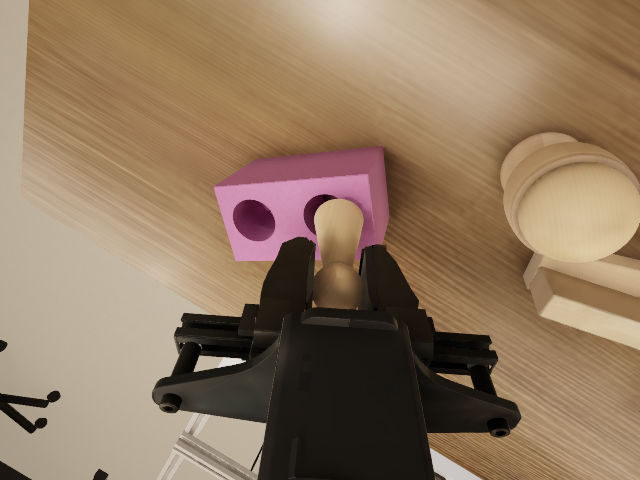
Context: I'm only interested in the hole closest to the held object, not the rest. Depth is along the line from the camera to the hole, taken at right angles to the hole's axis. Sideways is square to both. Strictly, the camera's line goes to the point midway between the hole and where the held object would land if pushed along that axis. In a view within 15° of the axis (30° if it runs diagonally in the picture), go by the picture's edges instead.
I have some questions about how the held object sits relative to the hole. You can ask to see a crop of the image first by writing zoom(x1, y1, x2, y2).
zoom(220, 170, 400, 350)
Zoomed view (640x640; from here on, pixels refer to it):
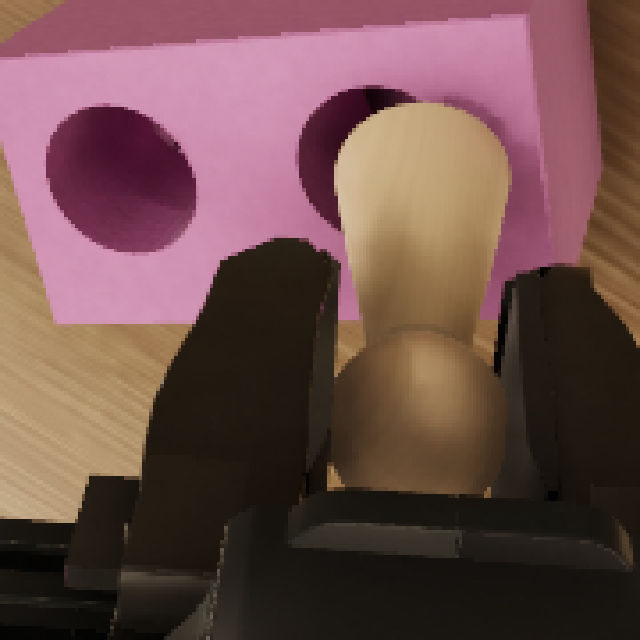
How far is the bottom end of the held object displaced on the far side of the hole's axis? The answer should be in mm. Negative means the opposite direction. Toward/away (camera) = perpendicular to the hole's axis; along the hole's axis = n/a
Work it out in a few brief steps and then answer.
Leading end at (422, 178), hole at (380, 169)
Gap along the axis ≈ 4.4 mm
Pushed straight in, it lands at (429, 165)
Its miss has a component of 27.9 px to the near side
Scale that way ≈ 6.2 px/mm
Offset = 27.9 / 6.2 = 4.5 mm
So: -4.5
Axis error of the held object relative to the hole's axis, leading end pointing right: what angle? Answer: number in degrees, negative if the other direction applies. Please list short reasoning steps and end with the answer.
Leading end at (422, 178)
50 mm back along its center line: (417, 424)
If it were straight, that would be at (317, 368)
The difference has a component of 115.2 px right
At about 9.25 px/mm, that's 115.2 / 9.25 = 12.5 mm
Its rear end leans asin(12.5 / 50) = 14° that way, so its leading end points left
So: -14
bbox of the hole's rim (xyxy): [297, 86, 466, 247]
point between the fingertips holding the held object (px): (418, 332)
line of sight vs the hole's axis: 28°
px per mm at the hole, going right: 6.9
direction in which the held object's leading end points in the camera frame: [0.05, -0.58, 0.81]
